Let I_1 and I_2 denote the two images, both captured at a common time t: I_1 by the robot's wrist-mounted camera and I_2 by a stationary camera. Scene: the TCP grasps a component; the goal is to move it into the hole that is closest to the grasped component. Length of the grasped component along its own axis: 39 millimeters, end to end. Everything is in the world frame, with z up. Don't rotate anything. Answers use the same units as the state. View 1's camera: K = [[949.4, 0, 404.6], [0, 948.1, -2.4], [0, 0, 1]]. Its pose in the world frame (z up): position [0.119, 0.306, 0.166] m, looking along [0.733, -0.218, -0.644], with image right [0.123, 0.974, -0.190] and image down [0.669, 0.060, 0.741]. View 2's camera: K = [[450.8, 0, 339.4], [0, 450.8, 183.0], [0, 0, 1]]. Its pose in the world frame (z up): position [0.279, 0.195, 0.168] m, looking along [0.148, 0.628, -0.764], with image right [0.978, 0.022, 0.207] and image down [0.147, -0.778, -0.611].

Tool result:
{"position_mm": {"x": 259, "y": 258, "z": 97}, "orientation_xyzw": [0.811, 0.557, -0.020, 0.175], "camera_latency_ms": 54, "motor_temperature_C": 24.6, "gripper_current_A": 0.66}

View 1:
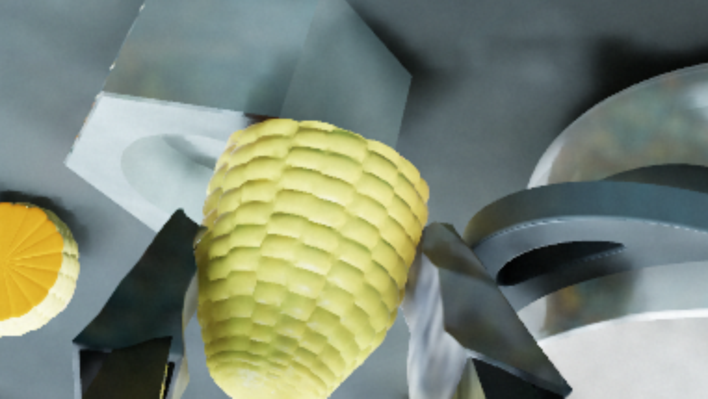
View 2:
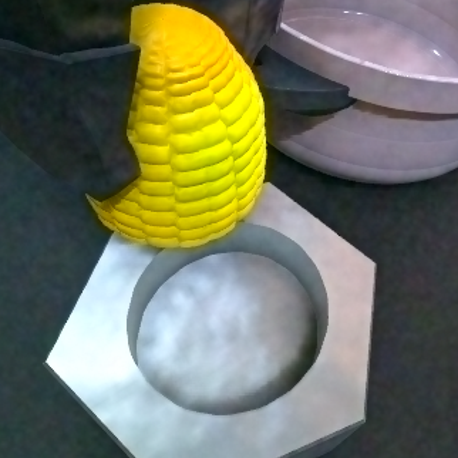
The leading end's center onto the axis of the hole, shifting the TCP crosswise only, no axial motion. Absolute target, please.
{"x": 275, "y": 232, "z": 97}
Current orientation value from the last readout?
[0.811, 0.557, -0.020, 0.175]
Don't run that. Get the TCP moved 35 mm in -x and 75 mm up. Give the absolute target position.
{"x": 224, "y": 258, "z": 172}
